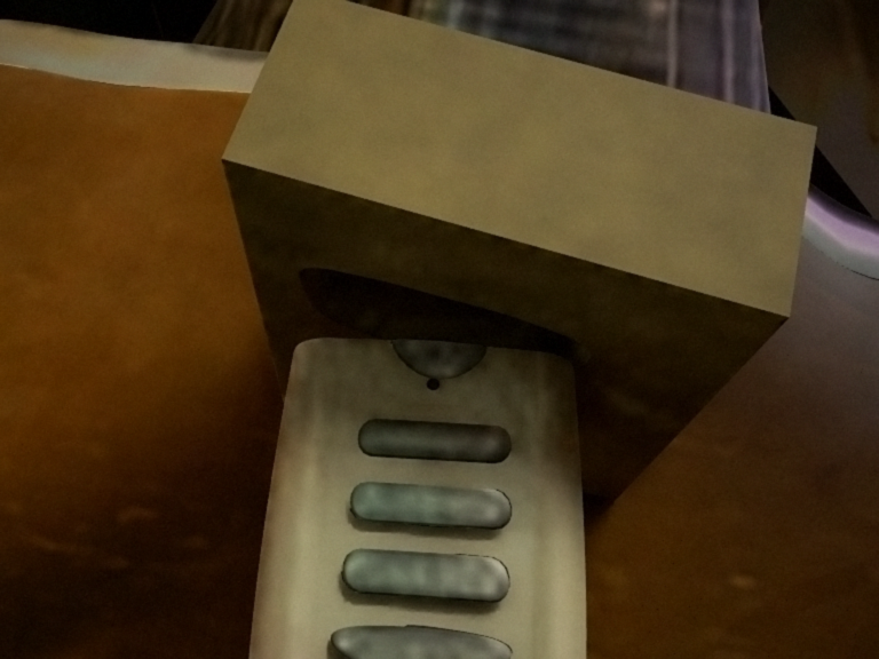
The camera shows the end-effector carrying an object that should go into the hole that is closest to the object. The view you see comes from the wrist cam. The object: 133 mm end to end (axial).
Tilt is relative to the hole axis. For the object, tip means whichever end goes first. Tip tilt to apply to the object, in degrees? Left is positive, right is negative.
-13.2°

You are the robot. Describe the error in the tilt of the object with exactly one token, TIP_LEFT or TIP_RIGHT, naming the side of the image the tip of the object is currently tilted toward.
TIP_LEFT

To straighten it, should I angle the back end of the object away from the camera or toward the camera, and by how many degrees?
Away from the camera, 2.4 degrees

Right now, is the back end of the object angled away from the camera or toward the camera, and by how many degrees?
Toward the camera, 2.4 degrees

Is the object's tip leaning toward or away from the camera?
It's leaning away from the camera.
